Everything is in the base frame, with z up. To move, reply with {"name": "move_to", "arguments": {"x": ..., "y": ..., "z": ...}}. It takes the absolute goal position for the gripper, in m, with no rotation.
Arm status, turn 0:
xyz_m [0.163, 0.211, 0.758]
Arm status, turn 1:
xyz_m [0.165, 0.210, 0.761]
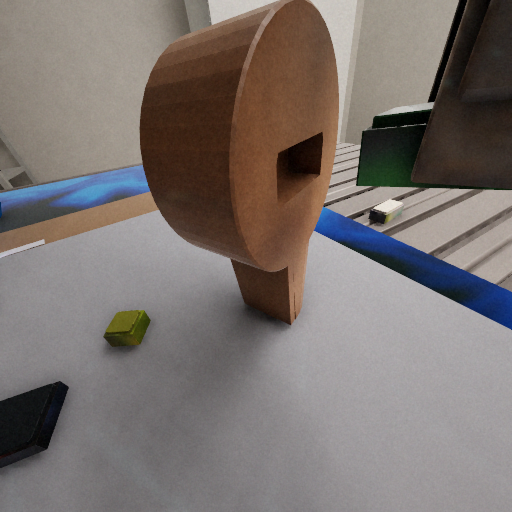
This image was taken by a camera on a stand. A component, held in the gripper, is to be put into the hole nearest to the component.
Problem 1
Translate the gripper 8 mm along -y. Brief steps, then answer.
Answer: Now at [0.165, 0.210, 0.761]
Move by [0.000, -0.008, 0.000]
x: 0.165 + 0.000 = 0.165
y: 0.210 - 0.008 = 0.202
z: 0.761 + 0.000 = 0.761
Answer: {"name": "move_to", "arguments": {"x": 0.165, "y": 0.202, "z": 0.761}}
